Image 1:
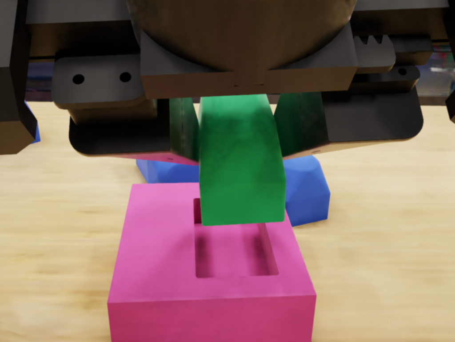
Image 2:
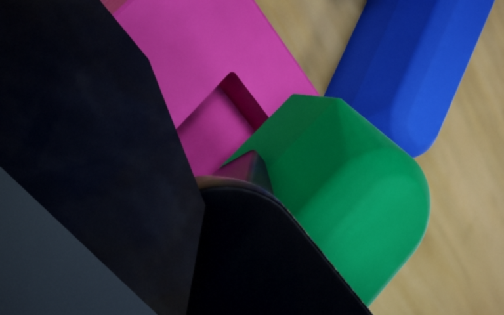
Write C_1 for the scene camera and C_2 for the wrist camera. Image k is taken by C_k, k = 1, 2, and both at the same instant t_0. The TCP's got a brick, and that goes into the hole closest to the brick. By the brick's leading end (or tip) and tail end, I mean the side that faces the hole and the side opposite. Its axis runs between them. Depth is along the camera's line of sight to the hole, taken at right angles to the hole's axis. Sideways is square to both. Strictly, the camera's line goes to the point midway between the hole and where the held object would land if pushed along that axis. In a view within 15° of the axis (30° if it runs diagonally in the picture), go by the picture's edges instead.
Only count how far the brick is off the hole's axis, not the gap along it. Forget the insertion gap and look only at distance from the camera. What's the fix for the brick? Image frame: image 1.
Move it away from the camera.
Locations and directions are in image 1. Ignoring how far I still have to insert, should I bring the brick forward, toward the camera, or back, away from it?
I should bring it back.
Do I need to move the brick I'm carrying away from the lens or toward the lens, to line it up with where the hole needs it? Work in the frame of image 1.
I need to move it away from the lens.
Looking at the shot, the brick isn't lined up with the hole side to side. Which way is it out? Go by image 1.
Right
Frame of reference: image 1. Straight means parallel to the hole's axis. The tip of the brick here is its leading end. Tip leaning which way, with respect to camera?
Away from the camera.
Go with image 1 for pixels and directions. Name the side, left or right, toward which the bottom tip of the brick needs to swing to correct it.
left
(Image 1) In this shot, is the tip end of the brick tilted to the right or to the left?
It's tilted to the right.
